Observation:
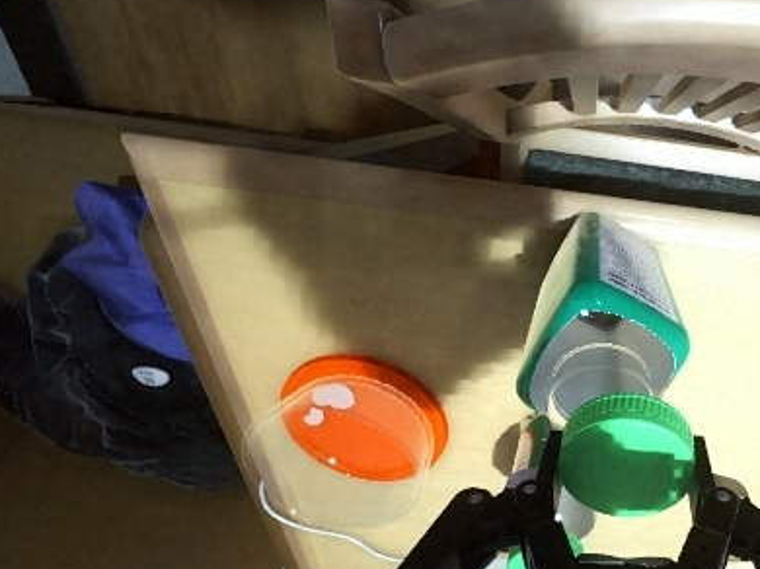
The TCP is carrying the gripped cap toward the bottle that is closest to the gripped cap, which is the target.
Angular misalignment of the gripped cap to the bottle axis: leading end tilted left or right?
Right

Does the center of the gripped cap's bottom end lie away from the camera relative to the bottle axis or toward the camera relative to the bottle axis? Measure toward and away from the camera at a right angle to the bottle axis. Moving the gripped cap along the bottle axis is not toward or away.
Away
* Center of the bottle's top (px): [601, 393]
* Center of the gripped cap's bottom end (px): [627, 445]
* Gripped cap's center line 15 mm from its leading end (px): [626, 469]
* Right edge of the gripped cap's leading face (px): [693, 445]
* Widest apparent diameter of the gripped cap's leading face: 132 px
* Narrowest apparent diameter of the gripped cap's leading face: 98 px
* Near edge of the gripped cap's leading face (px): [625, 391]
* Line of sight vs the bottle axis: 35.0°
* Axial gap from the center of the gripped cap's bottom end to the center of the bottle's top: 0.0360 m
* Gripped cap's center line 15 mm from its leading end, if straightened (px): [629, 469]
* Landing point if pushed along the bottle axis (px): [623, 398]
